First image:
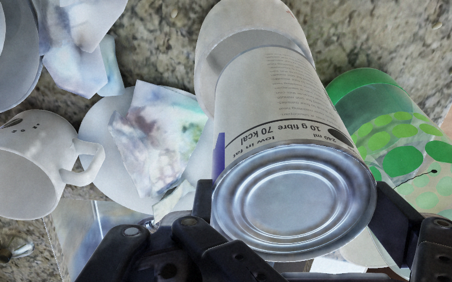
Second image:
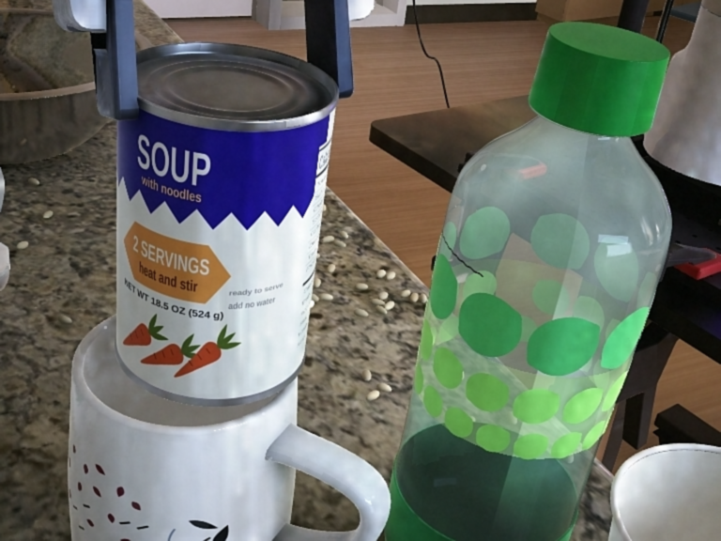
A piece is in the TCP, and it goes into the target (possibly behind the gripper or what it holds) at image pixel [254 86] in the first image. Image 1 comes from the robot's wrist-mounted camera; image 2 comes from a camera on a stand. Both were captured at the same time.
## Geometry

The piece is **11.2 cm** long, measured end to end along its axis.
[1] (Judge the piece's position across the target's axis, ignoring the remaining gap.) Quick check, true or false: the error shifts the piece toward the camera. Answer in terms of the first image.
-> False

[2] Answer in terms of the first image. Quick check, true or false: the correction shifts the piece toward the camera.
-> True

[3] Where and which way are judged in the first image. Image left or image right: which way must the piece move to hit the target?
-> Image left

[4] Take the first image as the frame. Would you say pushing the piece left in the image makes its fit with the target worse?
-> No

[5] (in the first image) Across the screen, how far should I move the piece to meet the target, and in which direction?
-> 7 mm to the left
